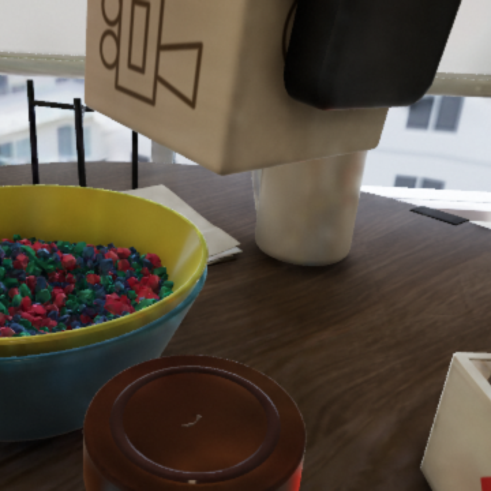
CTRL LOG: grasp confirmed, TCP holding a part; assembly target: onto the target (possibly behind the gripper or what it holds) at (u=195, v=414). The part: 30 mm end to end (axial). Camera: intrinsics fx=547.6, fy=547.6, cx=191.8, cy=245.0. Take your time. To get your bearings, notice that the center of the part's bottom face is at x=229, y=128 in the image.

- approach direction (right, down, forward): [-0.05, 0.92, 0.40]
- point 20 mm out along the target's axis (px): x=201, y=330
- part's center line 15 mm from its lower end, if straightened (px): x=238, y=9
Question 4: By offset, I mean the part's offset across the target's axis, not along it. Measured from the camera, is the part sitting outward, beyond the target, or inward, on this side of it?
Inward
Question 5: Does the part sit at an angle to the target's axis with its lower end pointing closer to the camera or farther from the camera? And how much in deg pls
farther, 4 degrees
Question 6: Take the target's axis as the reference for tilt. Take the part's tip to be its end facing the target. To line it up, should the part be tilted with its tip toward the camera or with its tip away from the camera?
Tilt it 4° with its tip toward the camera.
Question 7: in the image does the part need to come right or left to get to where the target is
left
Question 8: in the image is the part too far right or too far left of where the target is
too far right
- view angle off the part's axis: 75 degrees
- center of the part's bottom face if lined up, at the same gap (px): x=217, y=111
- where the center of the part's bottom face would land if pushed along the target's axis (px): x=201, y=464
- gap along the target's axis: 61 mm
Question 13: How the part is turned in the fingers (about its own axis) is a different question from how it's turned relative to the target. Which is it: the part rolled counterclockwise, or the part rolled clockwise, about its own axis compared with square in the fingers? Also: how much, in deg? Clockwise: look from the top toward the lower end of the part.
counterclockwise, 2 degrees
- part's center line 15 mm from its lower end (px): x=247, y=10
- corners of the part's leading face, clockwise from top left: x=80, y=106, x=235, y=97, x=379, y=151, x=218, y=180
